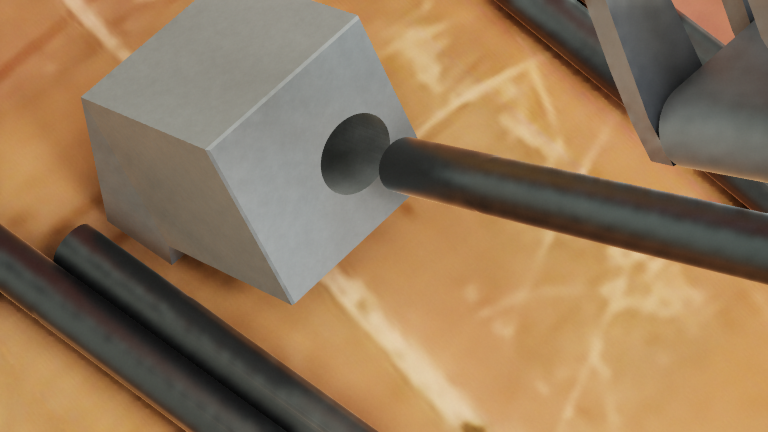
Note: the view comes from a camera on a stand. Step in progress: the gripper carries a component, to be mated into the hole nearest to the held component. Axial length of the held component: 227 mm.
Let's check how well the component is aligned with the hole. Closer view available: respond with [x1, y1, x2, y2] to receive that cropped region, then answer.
[240, 0, 580, 340]
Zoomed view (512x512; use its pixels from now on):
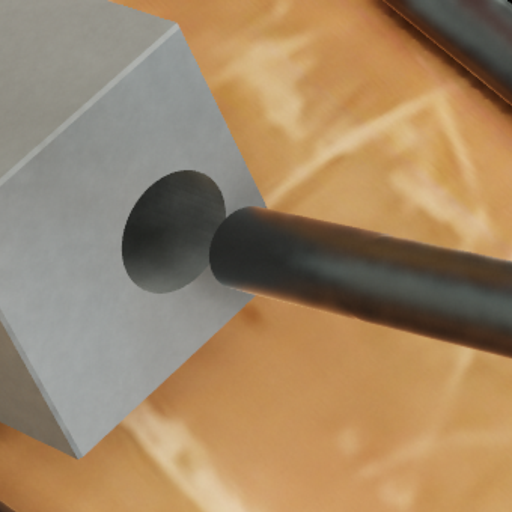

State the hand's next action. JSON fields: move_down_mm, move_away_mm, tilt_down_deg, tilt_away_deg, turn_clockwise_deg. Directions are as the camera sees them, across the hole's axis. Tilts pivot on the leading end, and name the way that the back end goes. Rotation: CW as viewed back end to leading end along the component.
{"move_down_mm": 1.4, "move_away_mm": -1.2, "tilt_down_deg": 5, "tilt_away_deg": 7, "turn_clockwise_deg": 0}

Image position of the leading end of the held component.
(245, 247)

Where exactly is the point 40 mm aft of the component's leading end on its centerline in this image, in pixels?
(441, 293)

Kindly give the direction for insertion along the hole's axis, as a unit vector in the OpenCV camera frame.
[-0.63, -0.26, 0.73]

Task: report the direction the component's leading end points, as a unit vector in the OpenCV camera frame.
[-0.57, -0.15, 0.81]

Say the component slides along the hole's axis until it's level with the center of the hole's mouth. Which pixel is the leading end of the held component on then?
(184, 224)

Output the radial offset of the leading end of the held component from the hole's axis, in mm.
1.9 mm
